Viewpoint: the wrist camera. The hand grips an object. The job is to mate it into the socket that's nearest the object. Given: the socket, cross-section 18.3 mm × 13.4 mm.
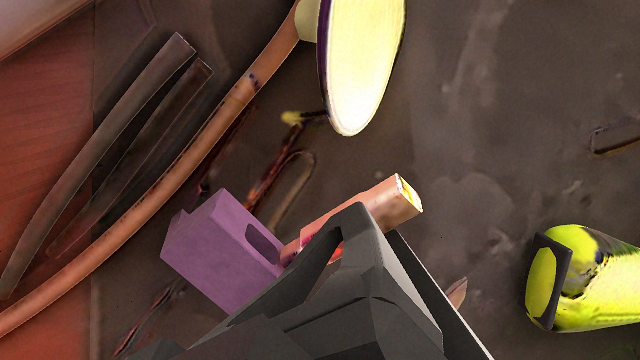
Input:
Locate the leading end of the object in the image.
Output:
[289, 261]

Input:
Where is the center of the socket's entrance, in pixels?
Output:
[262, 244]

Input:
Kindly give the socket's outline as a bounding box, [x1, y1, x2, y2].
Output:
[243, 220, 278, 268]

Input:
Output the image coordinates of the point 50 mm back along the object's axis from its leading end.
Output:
[388, 203]

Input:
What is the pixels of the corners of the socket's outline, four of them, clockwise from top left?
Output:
[248, 220], [278, 249], [276, 268], [243, 238]

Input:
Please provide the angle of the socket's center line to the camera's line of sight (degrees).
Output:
64°

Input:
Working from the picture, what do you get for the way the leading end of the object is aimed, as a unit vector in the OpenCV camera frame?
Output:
[-0.74, 0.50, 0.45]

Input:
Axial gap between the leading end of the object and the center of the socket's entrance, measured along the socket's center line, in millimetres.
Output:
2.7 mm

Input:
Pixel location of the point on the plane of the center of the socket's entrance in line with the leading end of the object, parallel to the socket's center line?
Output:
[284, 264]

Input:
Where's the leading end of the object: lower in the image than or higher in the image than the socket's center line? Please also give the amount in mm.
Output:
Lower, 12.3 mm

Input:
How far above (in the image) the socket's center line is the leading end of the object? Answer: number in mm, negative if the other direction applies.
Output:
-12.3

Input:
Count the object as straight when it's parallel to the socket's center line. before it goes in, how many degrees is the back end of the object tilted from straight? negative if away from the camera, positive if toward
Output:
+11°

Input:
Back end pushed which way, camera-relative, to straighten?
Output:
Away from the camera.

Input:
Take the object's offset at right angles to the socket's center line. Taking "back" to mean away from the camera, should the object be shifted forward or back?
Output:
forward

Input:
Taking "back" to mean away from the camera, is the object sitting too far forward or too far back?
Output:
too far back

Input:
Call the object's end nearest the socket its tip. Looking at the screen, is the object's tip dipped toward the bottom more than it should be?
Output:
No

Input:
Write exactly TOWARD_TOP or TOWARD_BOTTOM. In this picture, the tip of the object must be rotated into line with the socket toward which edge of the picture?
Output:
TOWARD_BOTTOM

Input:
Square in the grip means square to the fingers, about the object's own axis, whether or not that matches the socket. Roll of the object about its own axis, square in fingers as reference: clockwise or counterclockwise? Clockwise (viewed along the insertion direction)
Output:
Counterclockwise

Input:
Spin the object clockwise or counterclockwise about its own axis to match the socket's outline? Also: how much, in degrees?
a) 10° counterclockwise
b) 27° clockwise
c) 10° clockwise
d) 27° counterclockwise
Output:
c

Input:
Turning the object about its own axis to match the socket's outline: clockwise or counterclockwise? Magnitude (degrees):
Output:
Clockwise, 10°

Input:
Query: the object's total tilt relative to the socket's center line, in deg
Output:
12°
